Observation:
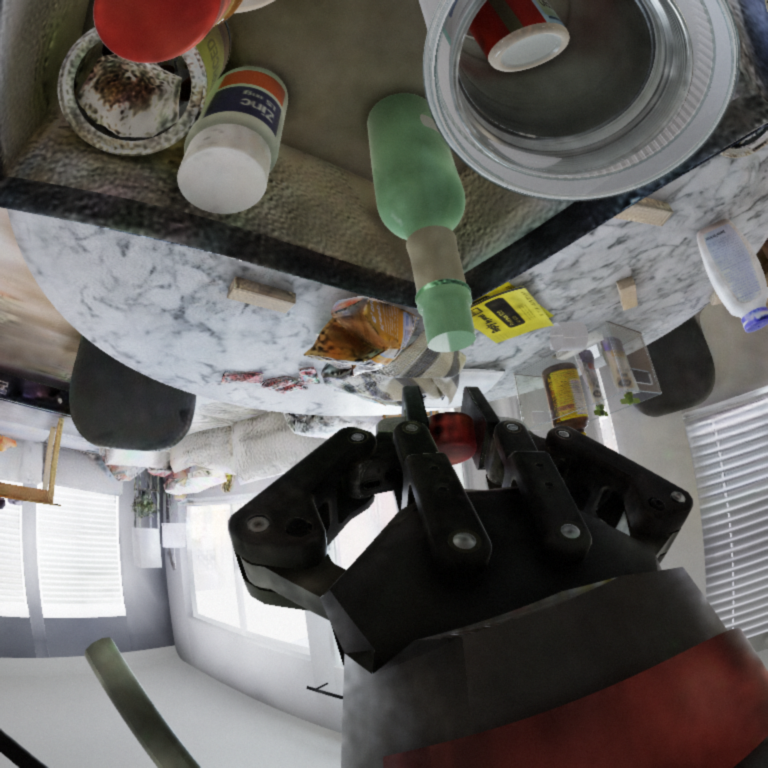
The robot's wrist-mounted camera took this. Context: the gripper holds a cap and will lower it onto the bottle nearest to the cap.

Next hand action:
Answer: Tilt the cap's rear end 17° farther from the camera, pivoting on its leading end. Move the cap 9 mm right and 4 mm closer to the camera. Then guide it straight on.
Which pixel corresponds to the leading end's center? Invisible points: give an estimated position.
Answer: (445, 426)
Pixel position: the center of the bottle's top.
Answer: (451, 342)
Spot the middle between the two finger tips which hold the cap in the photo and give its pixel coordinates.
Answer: (438, 404)
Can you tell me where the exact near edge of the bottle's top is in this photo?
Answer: (450, 331)
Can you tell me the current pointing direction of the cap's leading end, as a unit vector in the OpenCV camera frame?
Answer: [-0.03, -0.80, 0.60]
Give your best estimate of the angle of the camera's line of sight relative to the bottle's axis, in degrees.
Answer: 66°
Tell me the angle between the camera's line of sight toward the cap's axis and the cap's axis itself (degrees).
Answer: 61°
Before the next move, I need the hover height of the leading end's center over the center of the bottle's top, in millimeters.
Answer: 36 mm
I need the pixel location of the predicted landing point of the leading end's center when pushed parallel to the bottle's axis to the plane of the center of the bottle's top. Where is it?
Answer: (433, 348)
